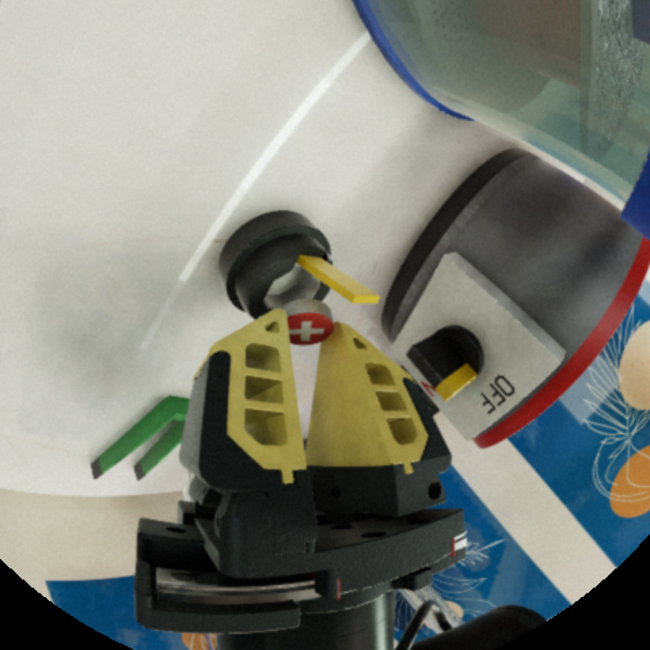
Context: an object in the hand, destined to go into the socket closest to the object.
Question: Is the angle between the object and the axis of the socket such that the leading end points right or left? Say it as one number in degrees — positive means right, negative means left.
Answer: 22.8

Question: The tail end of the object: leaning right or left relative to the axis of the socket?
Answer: Left

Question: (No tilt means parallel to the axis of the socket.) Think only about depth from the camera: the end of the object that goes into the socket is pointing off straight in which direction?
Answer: Away from the camera

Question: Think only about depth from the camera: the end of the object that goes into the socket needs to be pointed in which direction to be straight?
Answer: Toward the camera
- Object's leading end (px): (304, 315)
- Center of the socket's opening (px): (291, 295)
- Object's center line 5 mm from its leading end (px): (305, 325)
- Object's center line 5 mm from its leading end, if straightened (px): (310, 324)
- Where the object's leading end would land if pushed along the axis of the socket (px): (292, 296)
